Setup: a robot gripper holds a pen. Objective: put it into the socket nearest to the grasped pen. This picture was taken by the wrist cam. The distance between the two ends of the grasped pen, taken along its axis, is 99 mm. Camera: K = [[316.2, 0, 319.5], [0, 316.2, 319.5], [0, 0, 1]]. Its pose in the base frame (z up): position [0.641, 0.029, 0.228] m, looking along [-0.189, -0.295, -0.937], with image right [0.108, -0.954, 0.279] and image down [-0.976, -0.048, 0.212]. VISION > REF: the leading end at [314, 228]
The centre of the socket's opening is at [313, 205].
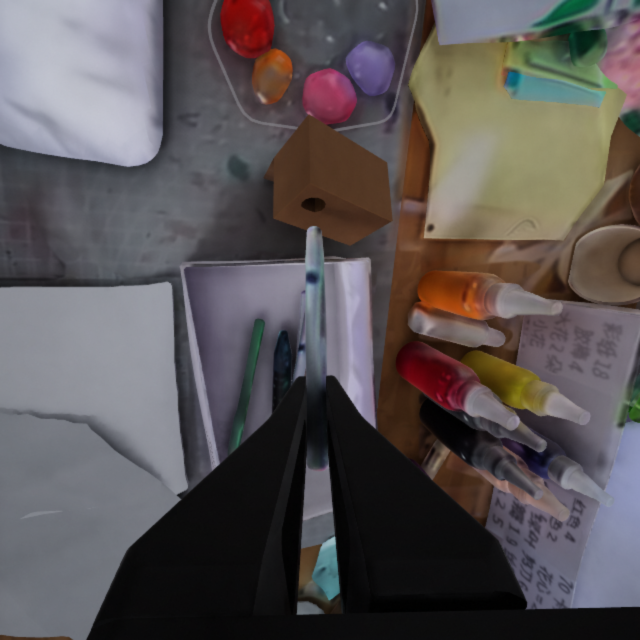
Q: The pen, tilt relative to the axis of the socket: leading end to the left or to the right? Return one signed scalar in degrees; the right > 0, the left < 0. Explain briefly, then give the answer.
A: Leading end at [314, 228]
50 mm back along its center line: [316, 336]
If it were straight, that would be at [316, 338]
The difference has a component of 0.8 px to the left
At about 2.48 px/mm, that's 0.8 / 2.48 = 0.3 mm
Its tail end leans asin(0.3 / 50) = 0° that way
Answer: 0

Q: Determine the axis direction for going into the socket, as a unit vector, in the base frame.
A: [0.90, 0.00, -0.44]

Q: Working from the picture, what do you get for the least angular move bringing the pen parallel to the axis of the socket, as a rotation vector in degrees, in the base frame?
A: [1, -4, 1]

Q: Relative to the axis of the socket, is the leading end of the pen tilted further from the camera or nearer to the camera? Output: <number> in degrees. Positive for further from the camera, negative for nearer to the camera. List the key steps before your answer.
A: Leading end at [314, 228]
50 mm back along its center line: [316, 336]
If it were straight, that would be at [316, 338]
The difference has a component of 1.7 px nearer to the camera
At about 0.48 px/mm, that's 1.7 / 0.48 = 3.5 mm
Its tail end leans asin(3.5 / 50) = 4° that way, so its leading end points further from the camera
Answer: 4
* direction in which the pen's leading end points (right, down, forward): [-0.02, -0.95, 0.31]
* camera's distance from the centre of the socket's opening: 15.4 cm
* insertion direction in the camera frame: [-0.03, -0.97, 0.25]
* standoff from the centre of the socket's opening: 12.0 mm
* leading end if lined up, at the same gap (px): [313, 228]
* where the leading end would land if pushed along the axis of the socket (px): [313, 204]
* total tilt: 4 degrees
